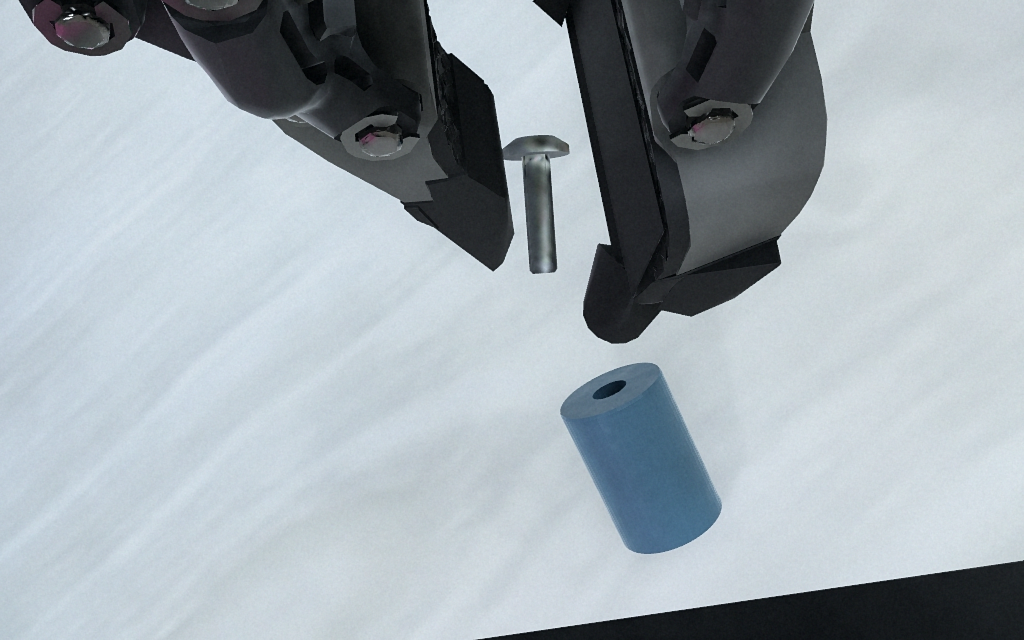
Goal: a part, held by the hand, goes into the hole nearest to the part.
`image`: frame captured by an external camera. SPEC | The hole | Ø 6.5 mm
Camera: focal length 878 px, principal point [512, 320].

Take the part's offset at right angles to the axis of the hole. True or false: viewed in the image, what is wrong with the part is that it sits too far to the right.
False
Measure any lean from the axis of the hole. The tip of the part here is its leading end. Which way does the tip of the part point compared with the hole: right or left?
Left
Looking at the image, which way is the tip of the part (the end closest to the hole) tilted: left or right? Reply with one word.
left
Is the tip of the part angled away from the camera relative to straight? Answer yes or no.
no
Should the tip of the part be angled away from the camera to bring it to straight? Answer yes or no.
yes
